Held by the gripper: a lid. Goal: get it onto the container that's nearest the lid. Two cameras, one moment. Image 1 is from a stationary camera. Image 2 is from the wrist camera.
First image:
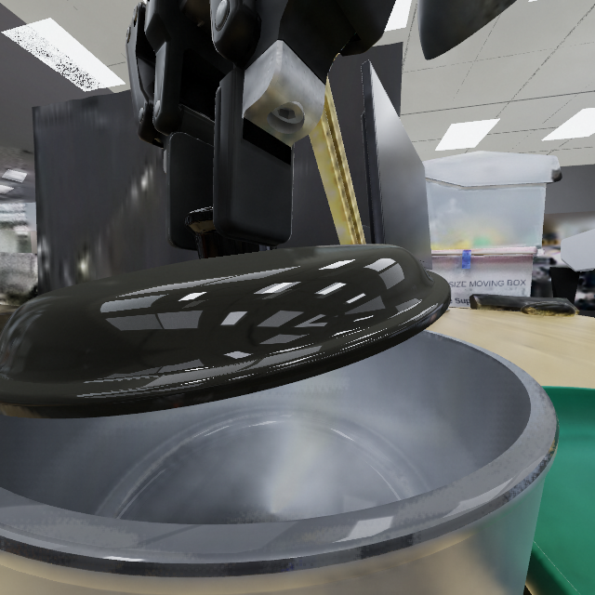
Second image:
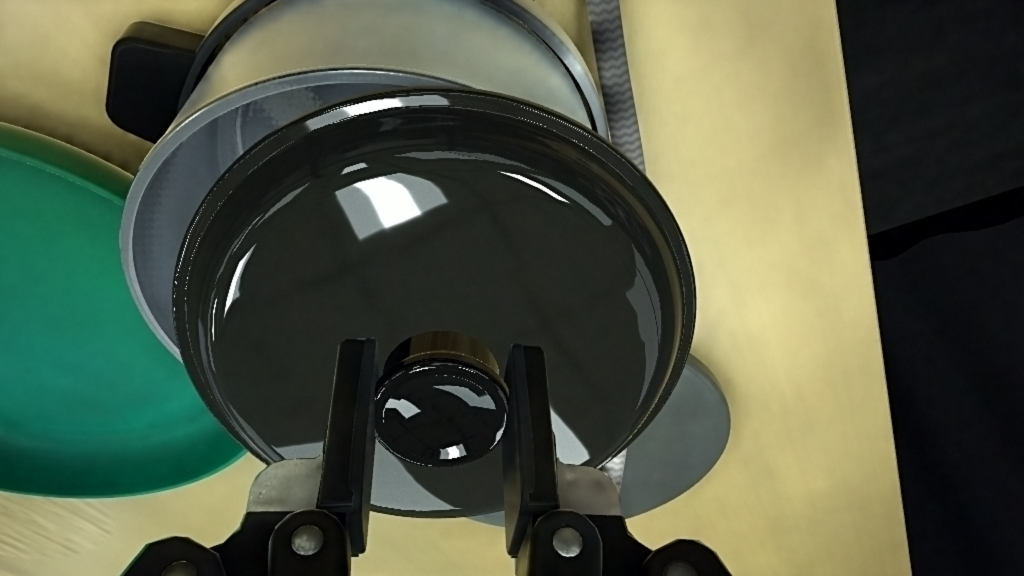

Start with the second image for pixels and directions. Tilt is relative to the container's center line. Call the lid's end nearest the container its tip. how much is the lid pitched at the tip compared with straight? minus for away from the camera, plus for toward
-12°

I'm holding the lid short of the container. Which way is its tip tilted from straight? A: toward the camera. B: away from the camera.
B

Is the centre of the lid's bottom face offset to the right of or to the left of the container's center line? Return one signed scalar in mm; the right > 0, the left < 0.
14

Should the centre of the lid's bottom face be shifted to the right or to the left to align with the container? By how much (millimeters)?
Left, 14 mm
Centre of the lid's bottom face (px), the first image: (246, 296)
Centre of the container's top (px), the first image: (274, 339)
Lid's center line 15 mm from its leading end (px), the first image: (239, 253)
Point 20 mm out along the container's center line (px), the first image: (275, 275)
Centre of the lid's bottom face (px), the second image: (442, 337)
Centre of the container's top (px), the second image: (384, 297)
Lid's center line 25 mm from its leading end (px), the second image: (440, 408)
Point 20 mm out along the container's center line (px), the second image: (378, 359)
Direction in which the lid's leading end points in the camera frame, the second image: [-0.07, -0.54, 0.84]
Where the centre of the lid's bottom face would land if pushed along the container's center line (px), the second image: (443, 299)
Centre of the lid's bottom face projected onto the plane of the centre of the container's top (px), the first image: (246, 332)

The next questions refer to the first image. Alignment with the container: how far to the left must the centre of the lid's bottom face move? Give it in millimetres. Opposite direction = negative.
-9

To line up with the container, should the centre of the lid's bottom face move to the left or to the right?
Right

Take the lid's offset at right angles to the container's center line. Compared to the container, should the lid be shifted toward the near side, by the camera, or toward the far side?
Toward the near side, 11 mm.

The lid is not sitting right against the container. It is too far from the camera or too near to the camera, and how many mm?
Too far from the camera, by 11 mm.
